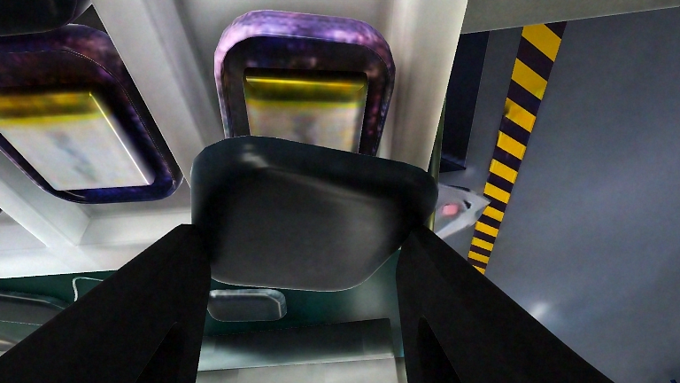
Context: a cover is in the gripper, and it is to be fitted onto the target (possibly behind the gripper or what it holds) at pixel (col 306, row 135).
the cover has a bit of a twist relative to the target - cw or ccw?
cw
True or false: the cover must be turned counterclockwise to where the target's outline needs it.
True
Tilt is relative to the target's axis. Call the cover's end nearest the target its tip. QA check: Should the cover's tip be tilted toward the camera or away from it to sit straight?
The tip should be tilted 6° away from the camera.
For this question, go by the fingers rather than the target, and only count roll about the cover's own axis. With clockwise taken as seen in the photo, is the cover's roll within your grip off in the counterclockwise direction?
No
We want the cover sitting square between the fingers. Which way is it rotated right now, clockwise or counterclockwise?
Right now it's rotated clockwise, by 14°.
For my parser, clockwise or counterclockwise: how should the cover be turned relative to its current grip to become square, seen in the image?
counterclockwise
